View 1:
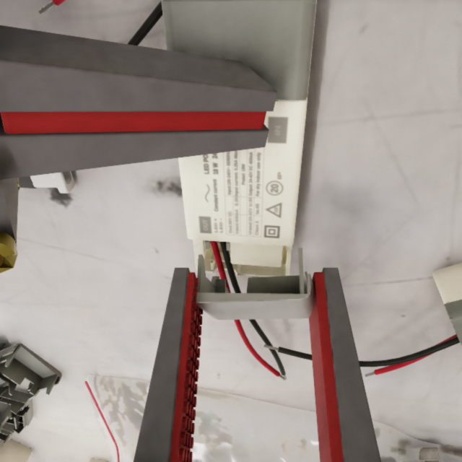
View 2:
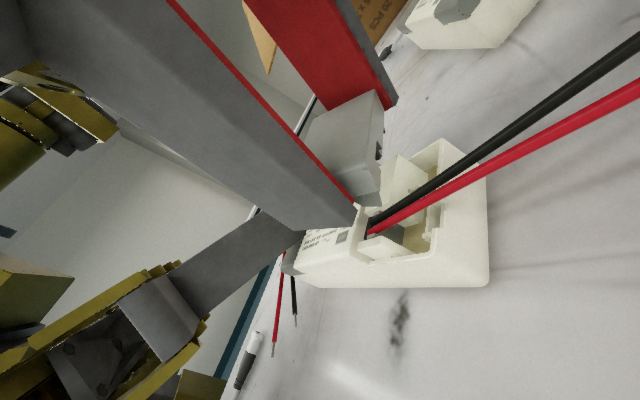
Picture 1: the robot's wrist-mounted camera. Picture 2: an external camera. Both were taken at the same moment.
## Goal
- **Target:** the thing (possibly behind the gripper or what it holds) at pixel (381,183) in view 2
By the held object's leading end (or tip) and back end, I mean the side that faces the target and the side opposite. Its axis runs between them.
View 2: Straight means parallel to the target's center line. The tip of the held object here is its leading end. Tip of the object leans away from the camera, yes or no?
Yes
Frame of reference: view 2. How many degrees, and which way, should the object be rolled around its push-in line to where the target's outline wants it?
11.4° clockwise.
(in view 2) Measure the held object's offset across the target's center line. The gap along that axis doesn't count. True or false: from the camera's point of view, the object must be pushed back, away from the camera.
False
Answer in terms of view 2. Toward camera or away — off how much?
3 mm away from the camera.
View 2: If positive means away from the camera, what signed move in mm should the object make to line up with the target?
-3 mm
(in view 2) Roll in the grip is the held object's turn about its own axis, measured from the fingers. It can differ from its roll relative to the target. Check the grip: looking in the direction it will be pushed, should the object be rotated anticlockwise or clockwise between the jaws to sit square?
It should be rotated clockwise between the jaws.
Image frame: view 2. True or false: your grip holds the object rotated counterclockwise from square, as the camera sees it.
True
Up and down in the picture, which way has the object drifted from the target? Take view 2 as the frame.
Down
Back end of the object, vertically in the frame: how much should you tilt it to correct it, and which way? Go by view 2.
20.0°, down
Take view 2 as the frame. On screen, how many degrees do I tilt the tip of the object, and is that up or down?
20.0°, up
